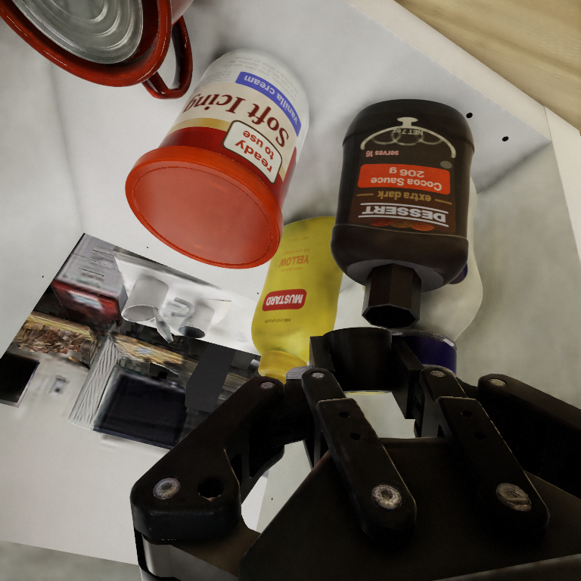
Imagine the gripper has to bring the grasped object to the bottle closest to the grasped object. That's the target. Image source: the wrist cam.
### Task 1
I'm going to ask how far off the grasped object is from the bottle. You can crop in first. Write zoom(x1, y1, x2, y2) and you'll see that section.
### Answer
zoom(270, 230, 470, 430)
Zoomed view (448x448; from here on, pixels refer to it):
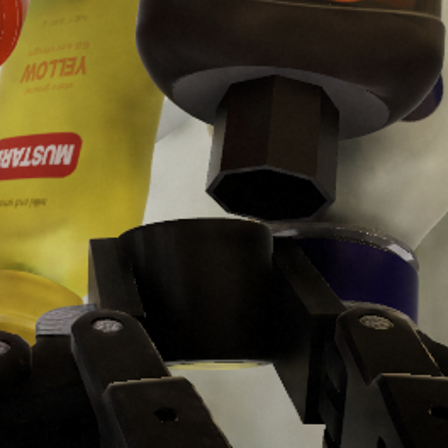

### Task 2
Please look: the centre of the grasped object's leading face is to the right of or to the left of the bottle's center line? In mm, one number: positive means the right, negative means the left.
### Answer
-14.4

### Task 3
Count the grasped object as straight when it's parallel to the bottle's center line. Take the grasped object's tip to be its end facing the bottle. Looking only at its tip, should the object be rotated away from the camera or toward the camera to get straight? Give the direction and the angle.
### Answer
Away from the camera, 11.4°

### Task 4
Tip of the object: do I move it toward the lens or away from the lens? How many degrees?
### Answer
Away from the lens, 11.4°

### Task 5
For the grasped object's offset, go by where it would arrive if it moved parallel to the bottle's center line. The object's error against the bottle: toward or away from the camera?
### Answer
Away

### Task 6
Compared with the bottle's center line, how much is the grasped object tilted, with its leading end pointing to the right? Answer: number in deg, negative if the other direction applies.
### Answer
-11.8

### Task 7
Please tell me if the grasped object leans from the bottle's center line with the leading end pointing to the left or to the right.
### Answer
left

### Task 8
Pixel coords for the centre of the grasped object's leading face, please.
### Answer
(193, 236)

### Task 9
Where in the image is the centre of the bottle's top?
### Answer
(268, 196)

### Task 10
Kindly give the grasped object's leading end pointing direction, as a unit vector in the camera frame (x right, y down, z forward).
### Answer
[-0.01, -0.94, 0.35]

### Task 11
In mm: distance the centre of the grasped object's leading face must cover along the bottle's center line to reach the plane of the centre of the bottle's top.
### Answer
11.0 mm

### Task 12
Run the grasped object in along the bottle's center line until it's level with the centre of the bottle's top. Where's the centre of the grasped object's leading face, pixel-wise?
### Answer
(199, 190)
